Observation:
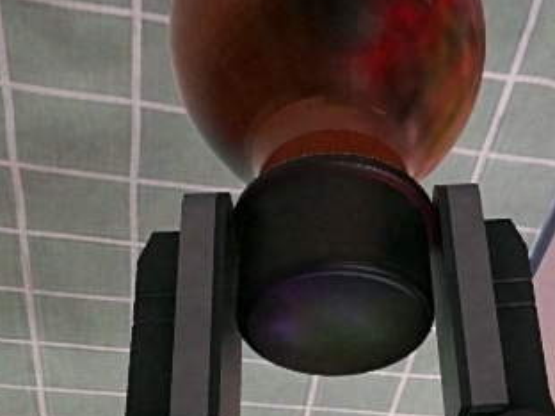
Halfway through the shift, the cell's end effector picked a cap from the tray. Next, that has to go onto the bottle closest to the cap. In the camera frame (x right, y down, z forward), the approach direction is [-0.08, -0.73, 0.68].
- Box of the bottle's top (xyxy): [256, 128, 410, 244]
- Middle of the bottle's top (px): (334, 190)
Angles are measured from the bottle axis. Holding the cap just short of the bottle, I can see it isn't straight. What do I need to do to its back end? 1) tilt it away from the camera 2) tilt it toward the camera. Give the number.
2
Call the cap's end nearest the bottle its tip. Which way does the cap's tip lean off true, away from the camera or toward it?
Toward
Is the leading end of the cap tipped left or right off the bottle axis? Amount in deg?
Right, 0.8 degrees
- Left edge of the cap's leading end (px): (233, 226)
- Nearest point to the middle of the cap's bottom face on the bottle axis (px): (335, 222)
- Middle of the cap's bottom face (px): (335, 225)
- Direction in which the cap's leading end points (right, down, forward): [-0.06, -0.78, 0.62]
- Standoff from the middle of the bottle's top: 8 mm
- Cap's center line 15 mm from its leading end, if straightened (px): (337, 292)
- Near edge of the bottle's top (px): (332, 128)
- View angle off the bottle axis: 41.7 degrees
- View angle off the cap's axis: 48.3 degrees
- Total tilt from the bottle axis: 4.5 degrees
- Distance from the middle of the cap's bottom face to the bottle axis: 1 mm
